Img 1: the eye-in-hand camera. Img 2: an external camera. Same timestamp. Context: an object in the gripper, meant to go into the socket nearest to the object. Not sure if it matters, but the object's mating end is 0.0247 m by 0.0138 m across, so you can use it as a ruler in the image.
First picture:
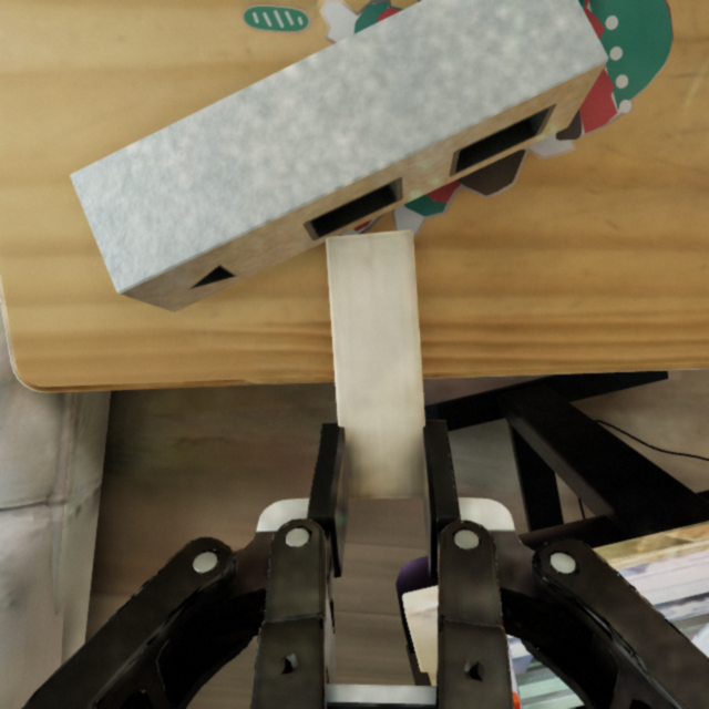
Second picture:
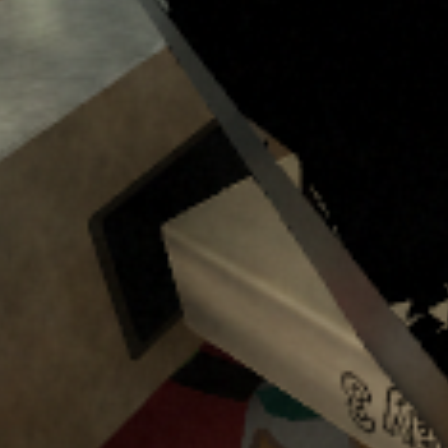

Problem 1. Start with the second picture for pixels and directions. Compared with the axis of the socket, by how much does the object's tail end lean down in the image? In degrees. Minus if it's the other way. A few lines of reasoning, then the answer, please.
Leading end at (260,226)
10 mm back along its center line: (317,257)
If it were straight, that would be at (337,234)
The difference has a component of 24.8 px down in the image
At about 9.37 px/mm, that's 24.8 / 9.37 = 2.6 mm
Its tail end leans asin(2.6 / 10) = 15° that way, so its leading end points up in the image
Answer: 15
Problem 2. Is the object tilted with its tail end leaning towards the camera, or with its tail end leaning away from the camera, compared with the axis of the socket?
Towards
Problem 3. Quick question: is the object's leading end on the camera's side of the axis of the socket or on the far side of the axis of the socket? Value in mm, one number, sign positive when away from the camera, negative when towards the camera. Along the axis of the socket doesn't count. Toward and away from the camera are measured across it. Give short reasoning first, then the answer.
The second picture: leading end at (260,226), socket at (189,224)
The first picture: leading end at (370,237), socket at (355,210)
Let g be the gap along the axis, d the offset away from the second picture's camera, and s the offset downward in the second picture
s ≈ -0.6 mm
In the second picture it looks 7.8 mm out along the axis: 0.8 g + 0.59 d = 7.8
In the first picture it looks 0.8 mm across the axis (right is positive): 0.81 d - 0.58 s = 0.8
Solving: g = 9.3 mm, d = 0.6 mm
Answer: 0.6
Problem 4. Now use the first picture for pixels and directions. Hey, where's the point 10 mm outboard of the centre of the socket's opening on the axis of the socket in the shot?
(369,240)
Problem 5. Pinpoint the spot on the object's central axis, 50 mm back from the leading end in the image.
(381,408)
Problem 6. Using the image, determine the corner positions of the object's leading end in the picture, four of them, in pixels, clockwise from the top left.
(325,236), (412,228), (413,238), (332,245)
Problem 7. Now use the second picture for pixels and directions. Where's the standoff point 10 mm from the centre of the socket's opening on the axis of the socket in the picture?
(262,232)
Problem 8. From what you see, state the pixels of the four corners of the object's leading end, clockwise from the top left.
(156,223), (334,126), (350,229), (184,328)
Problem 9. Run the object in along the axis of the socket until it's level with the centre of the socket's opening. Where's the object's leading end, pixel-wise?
(192,219)
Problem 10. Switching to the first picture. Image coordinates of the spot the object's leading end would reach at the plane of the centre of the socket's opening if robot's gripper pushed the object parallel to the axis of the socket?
(357,209)
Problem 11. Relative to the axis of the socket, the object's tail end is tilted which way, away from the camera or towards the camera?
Away
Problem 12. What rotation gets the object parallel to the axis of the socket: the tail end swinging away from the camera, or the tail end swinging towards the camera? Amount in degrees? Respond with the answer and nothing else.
Towards, 4 degrees
